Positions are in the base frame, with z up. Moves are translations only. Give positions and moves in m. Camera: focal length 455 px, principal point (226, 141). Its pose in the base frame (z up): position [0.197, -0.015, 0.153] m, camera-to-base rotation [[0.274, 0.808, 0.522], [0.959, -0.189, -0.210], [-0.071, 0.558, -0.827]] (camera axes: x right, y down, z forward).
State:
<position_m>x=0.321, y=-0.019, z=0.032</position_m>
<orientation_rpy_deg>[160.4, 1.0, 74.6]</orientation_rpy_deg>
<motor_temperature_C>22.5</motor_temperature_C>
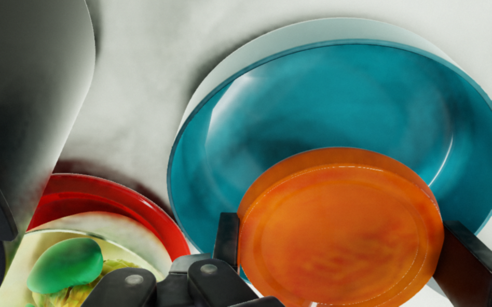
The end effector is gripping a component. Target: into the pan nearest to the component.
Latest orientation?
[160.4, 1.0, 74.6]

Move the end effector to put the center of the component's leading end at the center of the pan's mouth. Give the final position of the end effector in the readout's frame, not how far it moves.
x=0.306, y=-0.018, z=0.029
